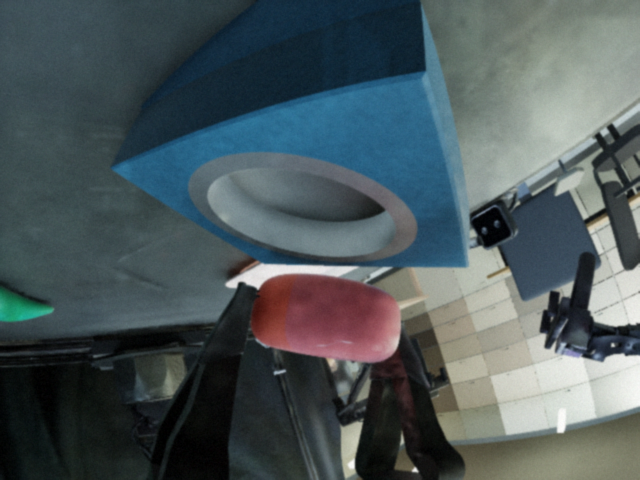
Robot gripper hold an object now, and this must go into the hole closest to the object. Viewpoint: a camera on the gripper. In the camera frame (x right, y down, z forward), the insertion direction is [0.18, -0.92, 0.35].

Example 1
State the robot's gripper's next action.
Move the object 16 mm left and 29 mm closer to the camera. Then slide it straight in.

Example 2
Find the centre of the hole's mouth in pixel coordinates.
[299, 222]

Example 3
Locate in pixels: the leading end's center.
[330, 290]

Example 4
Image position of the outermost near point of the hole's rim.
[300, 171]

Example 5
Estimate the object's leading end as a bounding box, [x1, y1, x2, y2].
[268, 270, 394, 305]

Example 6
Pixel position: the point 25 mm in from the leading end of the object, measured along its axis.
[321, 351]

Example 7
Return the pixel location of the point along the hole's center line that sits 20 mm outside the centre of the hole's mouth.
[286, 280]

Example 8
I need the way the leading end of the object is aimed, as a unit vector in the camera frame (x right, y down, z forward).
[0.16, -0.92, 0.37]

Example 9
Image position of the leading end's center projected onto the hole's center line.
[290, 262]

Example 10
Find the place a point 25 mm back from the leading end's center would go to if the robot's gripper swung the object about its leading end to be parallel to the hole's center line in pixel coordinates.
[319, 351]

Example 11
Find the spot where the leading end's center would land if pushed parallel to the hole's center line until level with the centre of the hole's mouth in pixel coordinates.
[336, 257]
